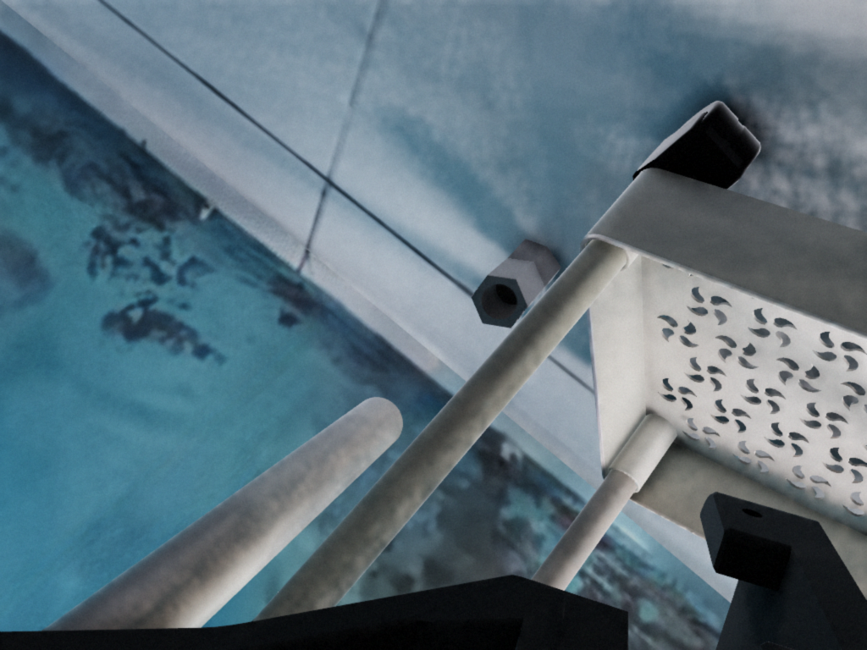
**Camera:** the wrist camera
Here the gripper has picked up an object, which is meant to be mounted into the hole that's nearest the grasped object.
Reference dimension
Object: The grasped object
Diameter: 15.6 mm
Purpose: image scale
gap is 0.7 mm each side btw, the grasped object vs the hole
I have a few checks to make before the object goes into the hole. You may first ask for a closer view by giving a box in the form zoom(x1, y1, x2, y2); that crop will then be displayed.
zoom(290, 180, 640, 530)
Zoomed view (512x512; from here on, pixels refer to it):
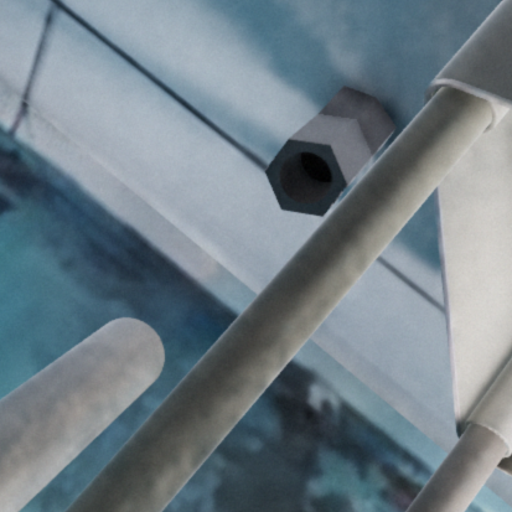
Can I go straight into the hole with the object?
Not yet. Swing the object's rear end 3° to the left and 7° toward the bottom of the picture, pivoting on its leading end. Then guide it straight in.
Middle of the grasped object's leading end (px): (129, 353)
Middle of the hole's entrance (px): (305, 178)
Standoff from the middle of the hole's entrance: 168.5 mm
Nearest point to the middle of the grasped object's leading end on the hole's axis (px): (130, 354)
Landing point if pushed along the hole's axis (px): (304, 177)
